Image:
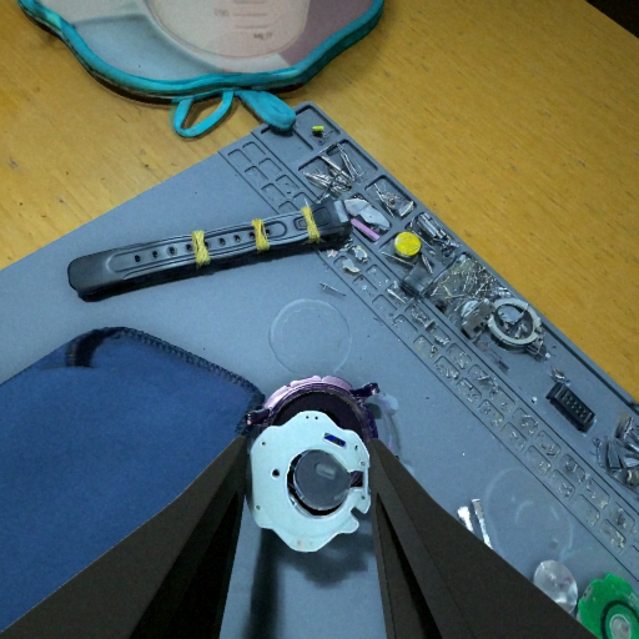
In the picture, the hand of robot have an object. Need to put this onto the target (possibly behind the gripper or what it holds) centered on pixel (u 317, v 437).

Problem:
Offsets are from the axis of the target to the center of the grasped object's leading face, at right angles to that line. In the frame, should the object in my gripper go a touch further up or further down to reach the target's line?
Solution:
up
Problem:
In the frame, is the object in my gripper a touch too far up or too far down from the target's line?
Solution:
down
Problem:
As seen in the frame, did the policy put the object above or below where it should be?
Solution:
Below
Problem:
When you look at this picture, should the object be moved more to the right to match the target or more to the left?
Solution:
right
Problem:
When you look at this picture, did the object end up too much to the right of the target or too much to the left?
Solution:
left
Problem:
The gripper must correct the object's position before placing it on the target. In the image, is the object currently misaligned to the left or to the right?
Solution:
To the left
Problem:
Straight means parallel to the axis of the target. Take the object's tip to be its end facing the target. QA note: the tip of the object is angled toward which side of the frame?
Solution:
Right
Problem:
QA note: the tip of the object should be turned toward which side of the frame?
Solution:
Left
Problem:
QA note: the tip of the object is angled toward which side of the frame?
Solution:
Right
